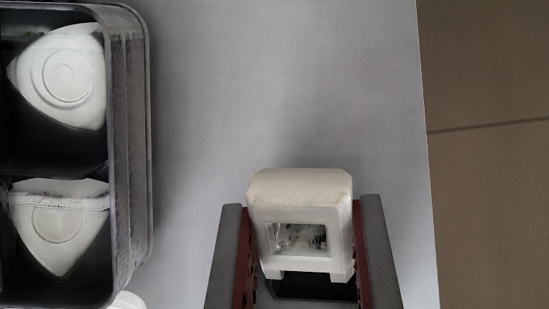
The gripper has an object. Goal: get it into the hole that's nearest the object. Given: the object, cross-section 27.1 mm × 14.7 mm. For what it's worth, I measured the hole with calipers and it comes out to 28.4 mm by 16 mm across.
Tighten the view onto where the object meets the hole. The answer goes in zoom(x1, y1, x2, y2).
zoom(190, 69, 430, 309)
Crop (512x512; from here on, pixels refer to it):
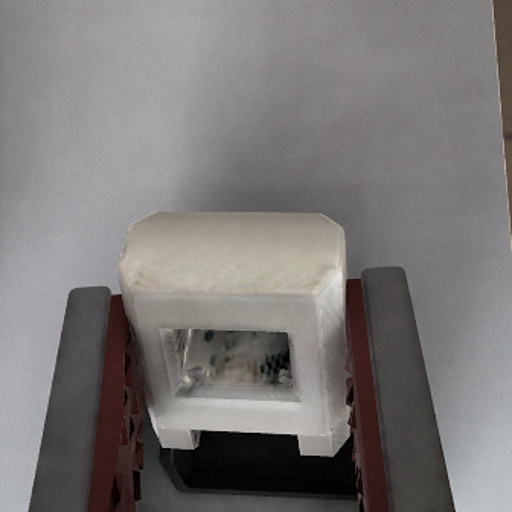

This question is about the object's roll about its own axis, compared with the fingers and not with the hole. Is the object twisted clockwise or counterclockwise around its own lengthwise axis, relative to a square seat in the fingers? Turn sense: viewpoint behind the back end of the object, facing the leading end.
Clockwise

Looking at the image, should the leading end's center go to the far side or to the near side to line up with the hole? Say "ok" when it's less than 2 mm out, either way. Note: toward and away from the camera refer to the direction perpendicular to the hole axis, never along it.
ok

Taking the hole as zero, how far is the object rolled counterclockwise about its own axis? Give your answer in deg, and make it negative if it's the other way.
-6

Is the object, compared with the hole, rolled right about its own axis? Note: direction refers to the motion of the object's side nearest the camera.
No

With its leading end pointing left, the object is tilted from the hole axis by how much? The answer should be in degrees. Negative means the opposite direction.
-8

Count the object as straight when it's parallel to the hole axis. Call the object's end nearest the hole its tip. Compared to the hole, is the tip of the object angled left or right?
Right.

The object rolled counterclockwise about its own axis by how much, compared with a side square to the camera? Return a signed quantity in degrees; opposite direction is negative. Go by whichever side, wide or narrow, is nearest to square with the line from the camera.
-13

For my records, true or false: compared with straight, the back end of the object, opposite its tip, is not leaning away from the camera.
False

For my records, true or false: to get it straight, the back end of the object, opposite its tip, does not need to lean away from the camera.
True
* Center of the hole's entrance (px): (272,442)
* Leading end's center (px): (253,425)
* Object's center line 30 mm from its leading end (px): (230,267)
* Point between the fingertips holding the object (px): (240,329)
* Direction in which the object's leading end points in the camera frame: [0.13, 0.77, 0.63]
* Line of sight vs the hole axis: 35°
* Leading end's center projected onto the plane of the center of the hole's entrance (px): (252,443)
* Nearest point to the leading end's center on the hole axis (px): (273,424)
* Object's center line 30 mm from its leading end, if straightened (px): (262,276)
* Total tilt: 8°
